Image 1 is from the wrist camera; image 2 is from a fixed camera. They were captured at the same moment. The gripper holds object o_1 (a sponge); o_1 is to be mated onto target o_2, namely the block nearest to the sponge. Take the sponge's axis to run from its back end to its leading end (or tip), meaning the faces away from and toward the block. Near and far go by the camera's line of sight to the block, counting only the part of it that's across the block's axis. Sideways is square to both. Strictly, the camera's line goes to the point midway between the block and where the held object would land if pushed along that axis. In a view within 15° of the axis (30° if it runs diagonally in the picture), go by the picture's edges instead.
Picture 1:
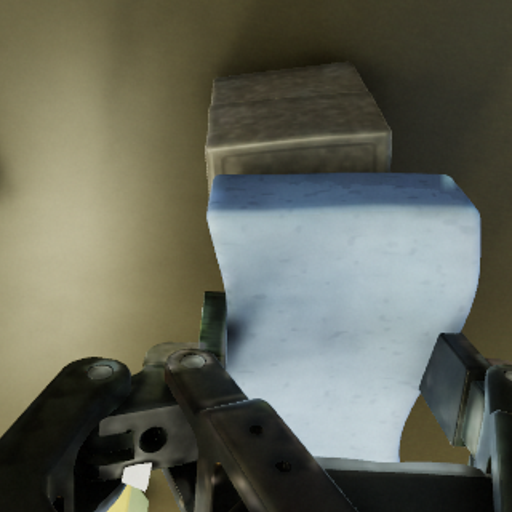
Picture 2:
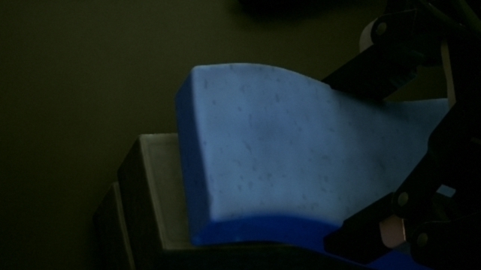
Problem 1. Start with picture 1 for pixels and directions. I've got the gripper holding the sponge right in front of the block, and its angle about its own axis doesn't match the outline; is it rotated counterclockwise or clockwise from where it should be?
It's rotated 9° clockwise from where it should be.

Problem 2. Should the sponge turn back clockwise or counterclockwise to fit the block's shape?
counterclockwise

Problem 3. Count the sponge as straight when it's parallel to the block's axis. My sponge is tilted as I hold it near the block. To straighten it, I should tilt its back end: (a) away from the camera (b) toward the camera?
a

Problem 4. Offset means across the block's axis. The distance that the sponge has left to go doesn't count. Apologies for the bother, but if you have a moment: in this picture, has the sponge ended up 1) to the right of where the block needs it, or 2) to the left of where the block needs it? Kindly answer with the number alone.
1

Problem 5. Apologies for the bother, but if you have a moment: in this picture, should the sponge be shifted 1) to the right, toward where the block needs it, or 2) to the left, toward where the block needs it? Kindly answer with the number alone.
2

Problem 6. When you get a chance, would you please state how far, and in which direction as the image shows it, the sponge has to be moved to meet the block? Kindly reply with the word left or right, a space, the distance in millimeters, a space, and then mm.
left 2.6 mm
